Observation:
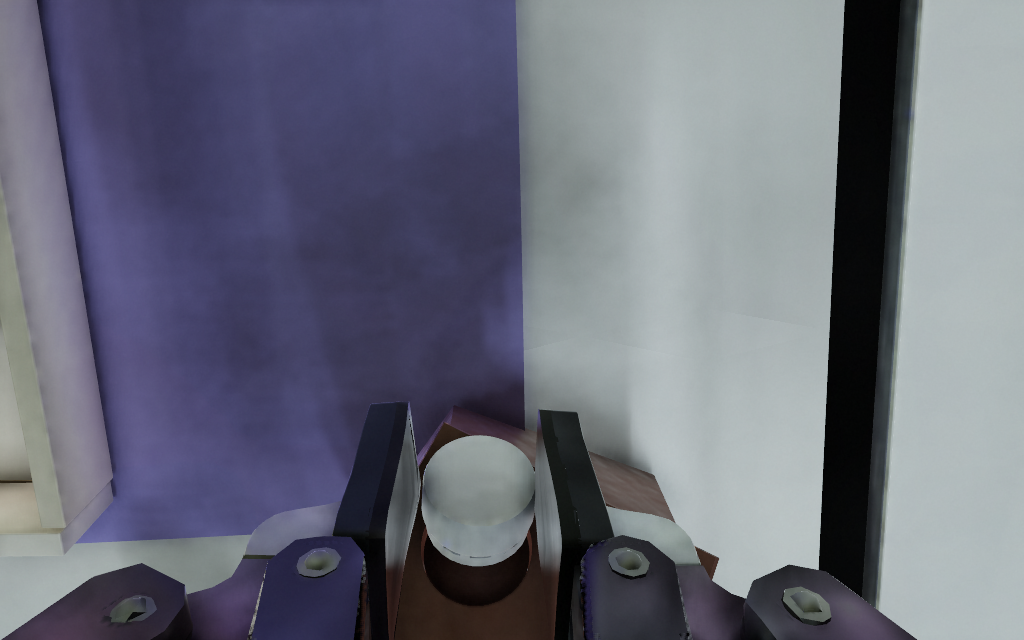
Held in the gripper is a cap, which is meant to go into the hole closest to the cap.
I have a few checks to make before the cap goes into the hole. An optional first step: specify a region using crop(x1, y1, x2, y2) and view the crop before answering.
crop(380, 400, 620, 640)
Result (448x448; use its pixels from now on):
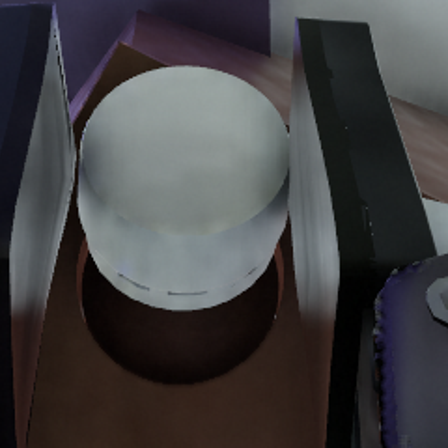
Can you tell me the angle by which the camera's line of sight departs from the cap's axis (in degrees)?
34°
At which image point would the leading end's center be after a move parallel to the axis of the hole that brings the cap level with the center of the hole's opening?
(182, 239)
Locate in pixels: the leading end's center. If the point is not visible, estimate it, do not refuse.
(182, 223)
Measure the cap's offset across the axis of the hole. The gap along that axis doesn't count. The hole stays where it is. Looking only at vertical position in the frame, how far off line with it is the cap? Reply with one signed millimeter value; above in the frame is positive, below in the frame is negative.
+3.7 mm
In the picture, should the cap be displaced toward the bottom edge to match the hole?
Yes
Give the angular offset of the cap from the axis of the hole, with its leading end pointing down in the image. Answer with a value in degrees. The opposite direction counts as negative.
22
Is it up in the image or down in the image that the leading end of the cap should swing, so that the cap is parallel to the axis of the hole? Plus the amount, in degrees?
up, 22°
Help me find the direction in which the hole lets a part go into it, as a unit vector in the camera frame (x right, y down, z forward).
[-0.04, 0.47, 0.88]
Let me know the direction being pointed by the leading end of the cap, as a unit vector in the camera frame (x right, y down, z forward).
[-0.07, 0.77, 0.64]
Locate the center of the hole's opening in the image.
(180, 273)
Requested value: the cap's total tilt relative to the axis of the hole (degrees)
22°
